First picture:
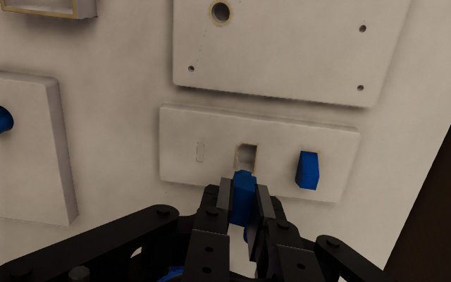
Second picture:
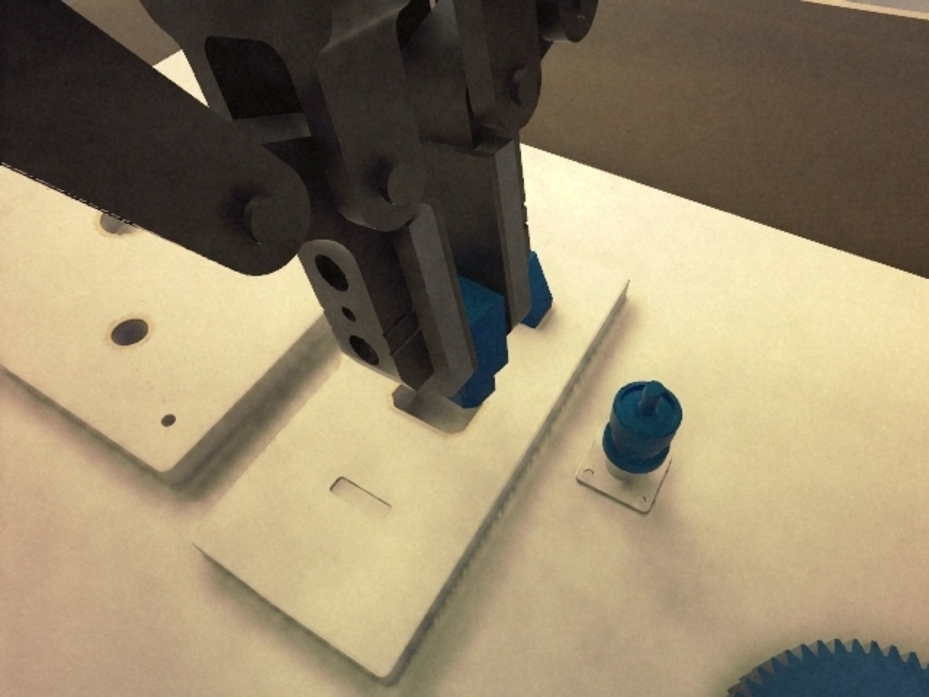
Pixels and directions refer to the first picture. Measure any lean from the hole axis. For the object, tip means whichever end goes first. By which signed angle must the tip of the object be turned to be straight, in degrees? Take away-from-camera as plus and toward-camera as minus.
-7°

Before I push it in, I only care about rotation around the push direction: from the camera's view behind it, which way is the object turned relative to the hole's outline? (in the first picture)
Clockwise

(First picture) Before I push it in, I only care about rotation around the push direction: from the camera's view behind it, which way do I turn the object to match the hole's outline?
Counterclockwise

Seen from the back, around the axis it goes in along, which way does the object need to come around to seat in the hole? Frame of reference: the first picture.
Counterclockwise

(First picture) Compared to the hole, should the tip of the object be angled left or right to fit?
Right.

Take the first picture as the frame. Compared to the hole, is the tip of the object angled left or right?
Left.

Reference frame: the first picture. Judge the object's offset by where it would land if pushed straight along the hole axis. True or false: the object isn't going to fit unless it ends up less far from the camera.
True

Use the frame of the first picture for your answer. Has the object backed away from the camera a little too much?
Yes

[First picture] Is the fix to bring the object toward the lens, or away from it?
Toward the lens, 7.1 mm.

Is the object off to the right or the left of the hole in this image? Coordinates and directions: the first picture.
The left
